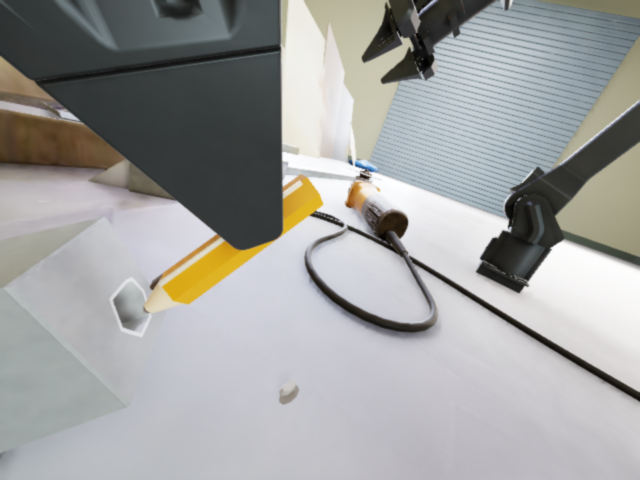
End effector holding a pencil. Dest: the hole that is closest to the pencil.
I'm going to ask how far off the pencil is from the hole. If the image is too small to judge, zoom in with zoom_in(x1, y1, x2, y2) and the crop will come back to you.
zoom_in(60, 200, 310, 450)
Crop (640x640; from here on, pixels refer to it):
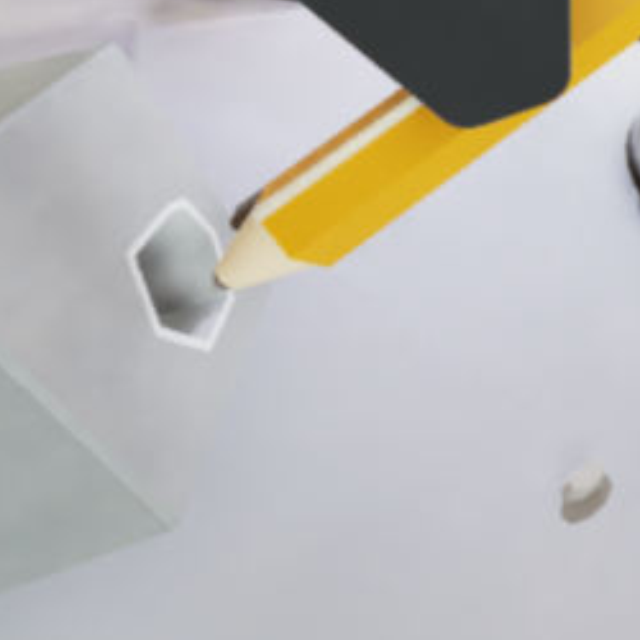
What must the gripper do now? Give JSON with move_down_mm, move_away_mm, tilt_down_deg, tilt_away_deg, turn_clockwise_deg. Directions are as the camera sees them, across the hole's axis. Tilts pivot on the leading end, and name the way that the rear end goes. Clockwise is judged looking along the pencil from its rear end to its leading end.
{"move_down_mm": -2.3, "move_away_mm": 4.6, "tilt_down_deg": 21, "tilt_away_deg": 7, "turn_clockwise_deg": 0}
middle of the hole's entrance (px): [187, 273]
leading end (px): [207, 292]
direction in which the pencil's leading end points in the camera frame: [-0.80, 0.60, -0.08]
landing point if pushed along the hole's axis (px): [162, 305]
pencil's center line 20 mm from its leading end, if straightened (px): [422, 228]
